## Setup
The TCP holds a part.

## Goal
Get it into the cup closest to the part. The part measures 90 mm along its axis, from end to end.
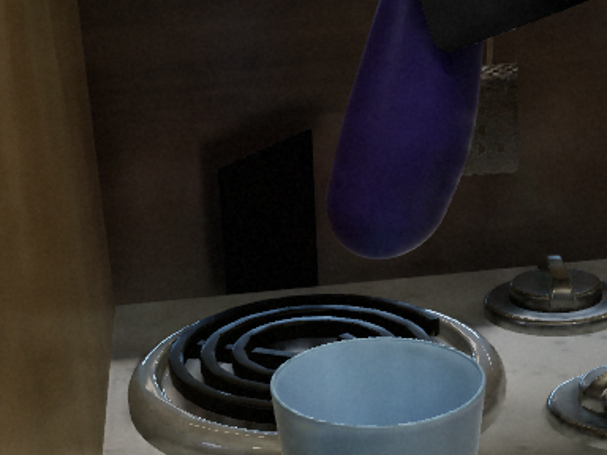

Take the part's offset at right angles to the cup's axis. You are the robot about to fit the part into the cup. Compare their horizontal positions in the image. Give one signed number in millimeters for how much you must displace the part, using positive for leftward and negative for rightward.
-0.9 mm

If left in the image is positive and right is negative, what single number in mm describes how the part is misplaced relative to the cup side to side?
+0.9 mm

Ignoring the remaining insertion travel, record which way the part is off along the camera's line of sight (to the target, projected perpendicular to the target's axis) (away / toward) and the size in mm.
Away, 30.9 mm

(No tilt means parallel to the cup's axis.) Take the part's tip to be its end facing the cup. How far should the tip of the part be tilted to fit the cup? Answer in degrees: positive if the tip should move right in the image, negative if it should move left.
+14°

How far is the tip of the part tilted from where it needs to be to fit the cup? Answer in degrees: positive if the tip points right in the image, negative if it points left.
-14°

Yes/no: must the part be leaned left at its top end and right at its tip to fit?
yes
